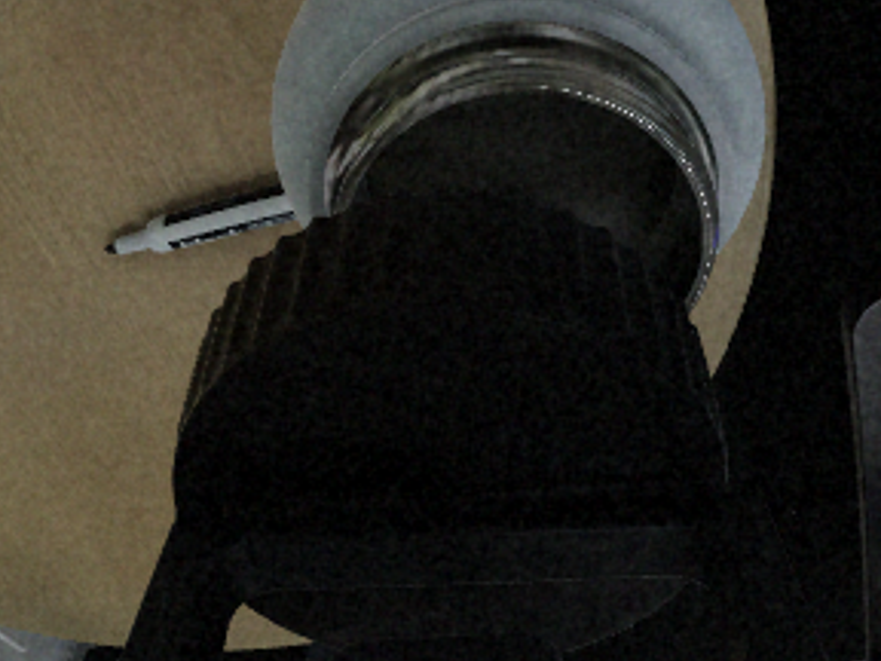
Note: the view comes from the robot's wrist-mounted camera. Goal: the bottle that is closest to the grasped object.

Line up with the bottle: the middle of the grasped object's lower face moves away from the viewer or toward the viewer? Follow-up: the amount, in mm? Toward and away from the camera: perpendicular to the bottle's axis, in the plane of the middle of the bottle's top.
7.3 mm toward
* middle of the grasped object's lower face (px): (452, 409)
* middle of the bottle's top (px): (524, 256)
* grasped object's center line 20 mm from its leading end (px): (450, 525)
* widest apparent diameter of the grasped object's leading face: 506 px
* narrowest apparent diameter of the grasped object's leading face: 373 px
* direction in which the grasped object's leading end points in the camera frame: [0.02, -0.80, 0.60]
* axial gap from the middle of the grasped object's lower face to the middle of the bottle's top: 25.3 mm
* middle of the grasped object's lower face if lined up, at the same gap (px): (529, 370)
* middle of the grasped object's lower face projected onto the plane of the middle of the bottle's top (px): (457, 293)
